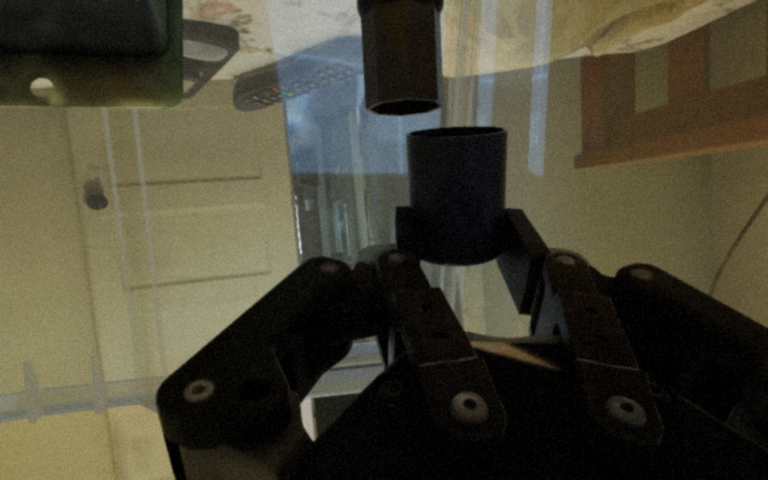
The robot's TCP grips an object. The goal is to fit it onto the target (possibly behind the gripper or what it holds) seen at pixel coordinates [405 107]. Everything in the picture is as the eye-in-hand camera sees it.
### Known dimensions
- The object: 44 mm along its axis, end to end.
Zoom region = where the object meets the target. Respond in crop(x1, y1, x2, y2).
crop(290, 10, 570, 290)
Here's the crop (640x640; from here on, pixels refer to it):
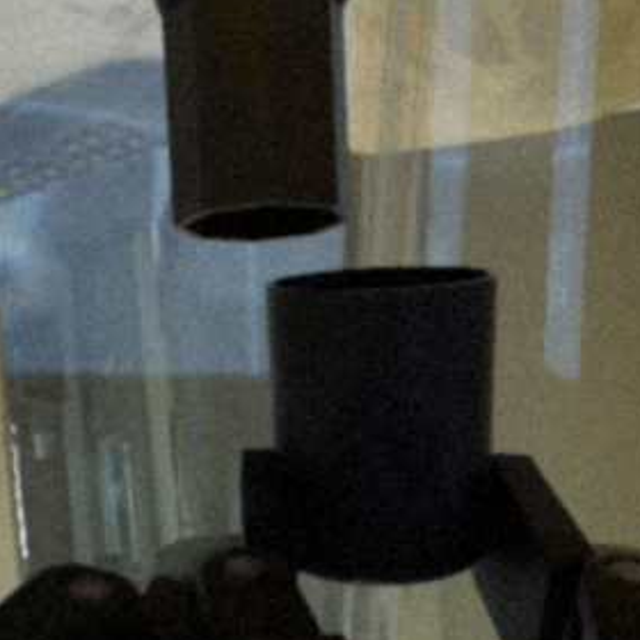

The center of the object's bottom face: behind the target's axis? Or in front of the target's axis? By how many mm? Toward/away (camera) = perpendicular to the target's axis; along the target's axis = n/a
In front, 10.5 mm

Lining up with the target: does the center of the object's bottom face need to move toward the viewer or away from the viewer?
Away

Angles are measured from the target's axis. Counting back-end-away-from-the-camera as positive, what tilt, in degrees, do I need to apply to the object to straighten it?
-14.5 degrees

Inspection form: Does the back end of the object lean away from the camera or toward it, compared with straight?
The back end leans 14.5° away from the camera.

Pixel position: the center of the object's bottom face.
[379, 277]

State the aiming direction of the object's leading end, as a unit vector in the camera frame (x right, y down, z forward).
[-0.06, -0.95, -0.32]

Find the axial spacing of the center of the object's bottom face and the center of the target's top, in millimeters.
11.5 mm

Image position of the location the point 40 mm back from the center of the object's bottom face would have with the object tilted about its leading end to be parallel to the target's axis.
[390, 541]

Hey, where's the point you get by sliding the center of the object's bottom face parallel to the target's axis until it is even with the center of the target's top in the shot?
[375, 200]
